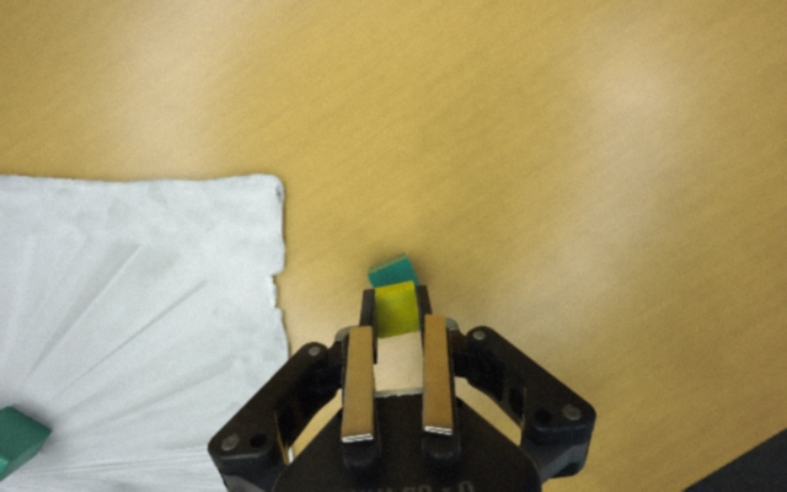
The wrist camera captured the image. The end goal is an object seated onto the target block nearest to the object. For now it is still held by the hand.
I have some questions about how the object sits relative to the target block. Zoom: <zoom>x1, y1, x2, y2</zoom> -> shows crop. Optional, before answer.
<zoom>320, 230, 460, 370</zoom>
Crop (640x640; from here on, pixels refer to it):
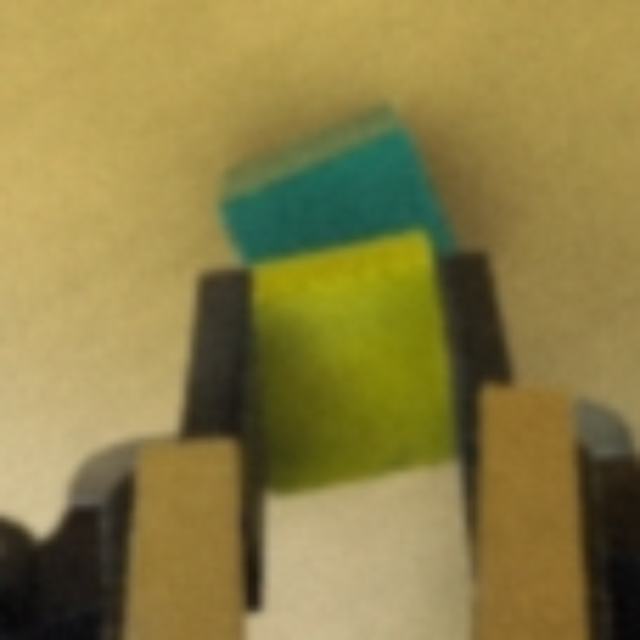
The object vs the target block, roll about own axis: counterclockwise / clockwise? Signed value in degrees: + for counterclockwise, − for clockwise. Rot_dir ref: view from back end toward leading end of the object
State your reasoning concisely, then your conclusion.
Across its leading end, its midline runs from x=254, y=362 to x=444, y=323
Matched to the target block, that would run from x=260, y=379 to x=439, y=306
So it's rolled about 11° clockwise
Final answer: -11
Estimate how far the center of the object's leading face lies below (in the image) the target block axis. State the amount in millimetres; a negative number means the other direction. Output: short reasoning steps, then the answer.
Leading end at x=349, y=342, target block at x=348, y=254
Gap along the axis ≈ 19.2 mm
Pushed straight on, it lands at x=343, y=303
Its miss has a component of 49.7 px down in the image
Scale that way ≈ 6.84 px/mm
Offset = 49.7 / 6.84 = 7.3 mm
Final answer: 7.3
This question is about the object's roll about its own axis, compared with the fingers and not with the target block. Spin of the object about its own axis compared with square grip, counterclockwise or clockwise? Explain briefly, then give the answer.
Across its leading end, its midline runs from x=254, y=362 to x=444, y=323
Square in the fingers, that would run from x=252, y=352 to x=446, y=333
So it's rolled about 6° counterclockwise
Final answer: Counterclockwise
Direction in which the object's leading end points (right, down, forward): [-0.01, -0.16, 0.99]
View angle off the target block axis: 14 degrees
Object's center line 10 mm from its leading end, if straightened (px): x=353, y=365
